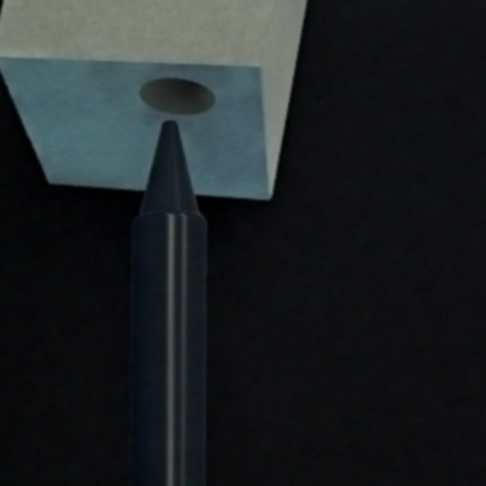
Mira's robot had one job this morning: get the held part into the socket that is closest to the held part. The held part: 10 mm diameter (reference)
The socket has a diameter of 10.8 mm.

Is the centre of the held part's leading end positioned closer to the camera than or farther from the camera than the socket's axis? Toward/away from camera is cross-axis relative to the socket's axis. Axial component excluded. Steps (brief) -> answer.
Leading end at [169, 121], socket at [177, 96]
Gap along the axis ≈ 7.2 mm
Pushed straight in, it lands at [178, 75]
Its miss has a component of 21.7 px closer to the camera
Scale that way ≈ 3.46 px/mm
Offset = 21.7 / 3.46 = 6.3 mm
Final answer: Closer
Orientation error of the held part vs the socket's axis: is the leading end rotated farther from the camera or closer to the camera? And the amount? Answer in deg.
Closer, 6 degrees
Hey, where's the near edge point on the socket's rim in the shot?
[180, 78]
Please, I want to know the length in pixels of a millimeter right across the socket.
7.0
